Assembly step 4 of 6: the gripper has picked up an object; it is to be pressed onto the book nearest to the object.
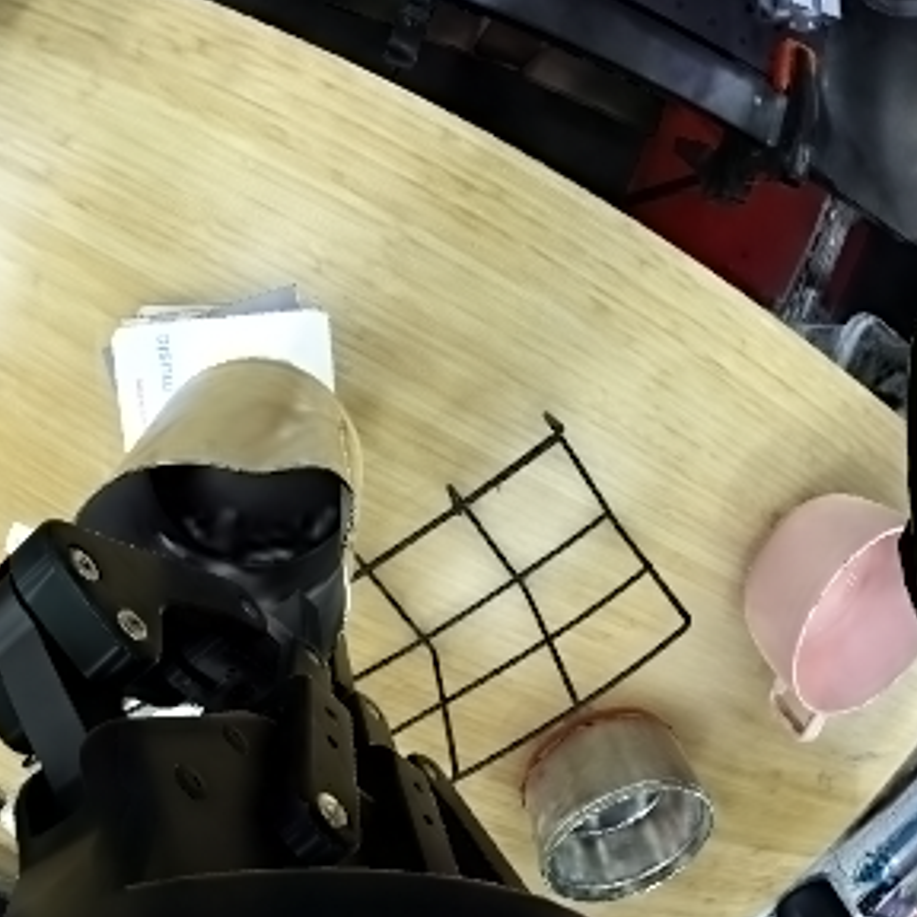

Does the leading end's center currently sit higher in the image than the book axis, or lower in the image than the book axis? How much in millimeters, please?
higher, 1.5 mm
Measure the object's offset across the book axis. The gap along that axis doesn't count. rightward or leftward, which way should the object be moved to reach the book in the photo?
leftward
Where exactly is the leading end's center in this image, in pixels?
[252, 465]
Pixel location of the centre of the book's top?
[225, 416]
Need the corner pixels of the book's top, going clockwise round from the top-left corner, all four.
[109, 327], [328, 308], [343, 503], [134, 511]
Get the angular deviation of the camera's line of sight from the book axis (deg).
18°
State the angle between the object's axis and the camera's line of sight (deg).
21°
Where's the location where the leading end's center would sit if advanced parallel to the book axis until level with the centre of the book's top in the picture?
[277, 414]
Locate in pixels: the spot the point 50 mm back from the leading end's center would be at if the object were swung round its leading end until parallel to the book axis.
[225, 520]
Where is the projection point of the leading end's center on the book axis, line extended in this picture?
[184, 467]
